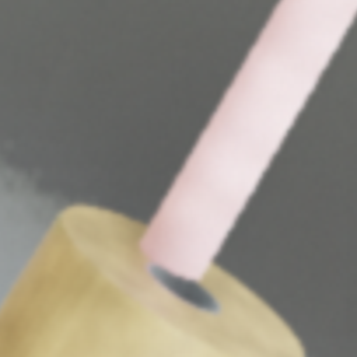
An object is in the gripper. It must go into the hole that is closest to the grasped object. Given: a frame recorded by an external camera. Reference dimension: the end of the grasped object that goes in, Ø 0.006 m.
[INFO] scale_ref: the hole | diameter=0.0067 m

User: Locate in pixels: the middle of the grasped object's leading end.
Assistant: [170, 261]
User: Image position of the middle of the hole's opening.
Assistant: [183, 287]
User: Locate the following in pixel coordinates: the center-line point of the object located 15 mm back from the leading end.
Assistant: [257, 111]
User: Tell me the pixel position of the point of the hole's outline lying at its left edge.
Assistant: [149, 265]
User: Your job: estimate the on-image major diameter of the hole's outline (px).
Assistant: 80
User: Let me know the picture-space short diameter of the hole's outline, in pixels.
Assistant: 21
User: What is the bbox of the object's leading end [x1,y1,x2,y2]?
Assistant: [139, 241, 200, 280]
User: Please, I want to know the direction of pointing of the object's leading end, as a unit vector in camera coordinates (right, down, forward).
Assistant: [-0.50, 0.83, 0.23]
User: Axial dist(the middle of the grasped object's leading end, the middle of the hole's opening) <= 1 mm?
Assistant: yes
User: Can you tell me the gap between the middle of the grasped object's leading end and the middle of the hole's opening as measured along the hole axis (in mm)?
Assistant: 0.6
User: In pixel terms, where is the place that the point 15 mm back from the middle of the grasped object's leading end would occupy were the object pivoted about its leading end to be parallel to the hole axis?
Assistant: [263, 115]
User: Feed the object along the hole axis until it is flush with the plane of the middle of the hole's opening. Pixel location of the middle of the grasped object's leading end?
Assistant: [166, 267]
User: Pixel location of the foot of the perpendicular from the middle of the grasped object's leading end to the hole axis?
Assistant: [187, 281]
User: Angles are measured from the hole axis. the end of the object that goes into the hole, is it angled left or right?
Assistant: right
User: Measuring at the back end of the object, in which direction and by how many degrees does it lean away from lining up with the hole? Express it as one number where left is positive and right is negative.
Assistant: +2°
